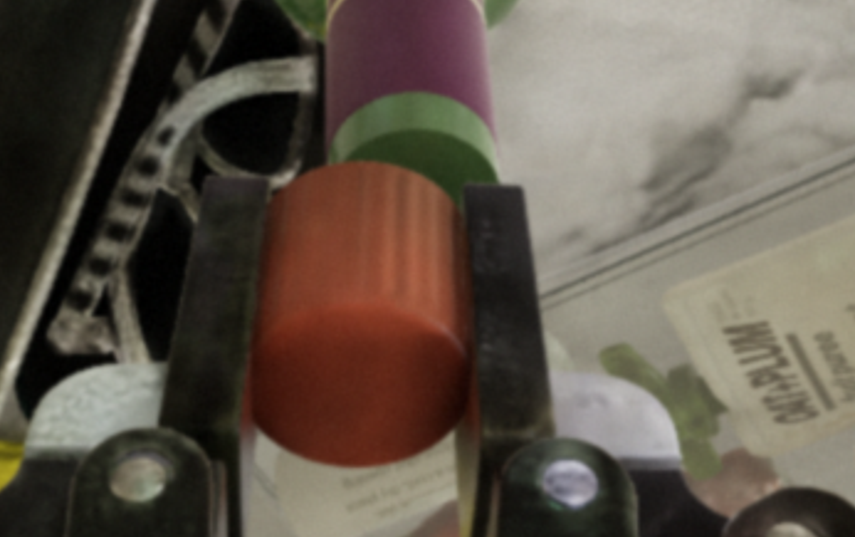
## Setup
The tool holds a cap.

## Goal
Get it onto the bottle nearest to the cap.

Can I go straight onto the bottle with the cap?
No. Move the cap 6.2 mm to the right and 2.0 mm away from the viewer. Then push it straight on.

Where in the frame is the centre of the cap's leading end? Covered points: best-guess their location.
[361, 245]

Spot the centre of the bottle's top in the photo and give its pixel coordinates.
[414, 200]

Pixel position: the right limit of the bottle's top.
[502, 198]

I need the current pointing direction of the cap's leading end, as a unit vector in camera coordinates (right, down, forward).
[-0.03, -0.51, 0.86]

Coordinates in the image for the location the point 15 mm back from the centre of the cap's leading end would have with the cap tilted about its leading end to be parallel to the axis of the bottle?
[361, 340]

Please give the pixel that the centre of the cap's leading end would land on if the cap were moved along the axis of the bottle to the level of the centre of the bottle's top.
[361, 188]

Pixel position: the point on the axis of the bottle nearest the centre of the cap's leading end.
[417, 257]
